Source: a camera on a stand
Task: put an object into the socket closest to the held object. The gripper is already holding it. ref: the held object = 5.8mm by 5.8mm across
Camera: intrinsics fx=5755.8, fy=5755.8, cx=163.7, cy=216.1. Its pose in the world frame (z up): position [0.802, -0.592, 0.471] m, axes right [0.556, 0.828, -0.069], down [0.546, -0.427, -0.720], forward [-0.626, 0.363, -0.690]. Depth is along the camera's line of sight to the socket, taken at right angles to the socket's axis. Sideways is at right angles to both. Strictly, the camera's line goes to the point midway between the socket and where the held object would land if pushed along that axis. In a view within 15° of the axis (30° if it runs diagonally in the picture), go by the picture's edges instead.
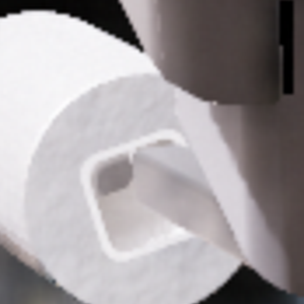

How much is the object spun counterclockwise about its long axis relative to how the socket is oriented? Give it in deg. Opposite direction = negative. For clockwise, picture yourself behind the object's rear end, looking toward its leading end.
-12

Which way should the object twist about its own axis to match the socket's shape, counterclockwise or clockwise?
counterclockwise

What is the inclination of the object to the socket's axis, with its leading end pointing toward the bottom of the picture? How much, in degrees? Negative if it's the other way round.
1

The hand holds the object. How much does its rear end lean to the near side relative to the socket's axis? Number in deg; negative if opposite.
1

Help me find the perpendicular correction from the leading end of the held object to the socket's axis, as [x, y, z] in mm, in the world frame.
[2.1, -0.4, -3.4]

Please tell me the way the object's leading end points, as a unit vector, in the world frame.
[-0.80, 0.22, -0.56]

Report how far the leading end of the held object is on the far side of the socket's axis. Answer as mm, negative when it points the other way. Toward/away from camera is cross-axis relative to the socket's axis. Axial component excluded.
-3

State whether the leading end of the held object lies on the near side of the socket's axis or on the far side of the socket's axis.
near side

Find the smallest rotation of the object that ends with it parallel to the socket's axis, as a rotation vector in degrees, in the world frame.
[0, 1, 0]
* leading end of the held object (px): [160, 174]
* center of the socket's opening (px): [144, 195]
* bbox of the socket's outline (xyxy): [84, 133, 203, 257]
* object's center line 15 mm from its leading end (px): [195, 193]
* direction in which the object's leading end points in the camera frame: [-0.23, -0.13, 0.97]
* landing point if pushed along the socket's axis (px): [133, 158]
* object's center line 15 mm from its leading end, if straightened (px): [196, 196]
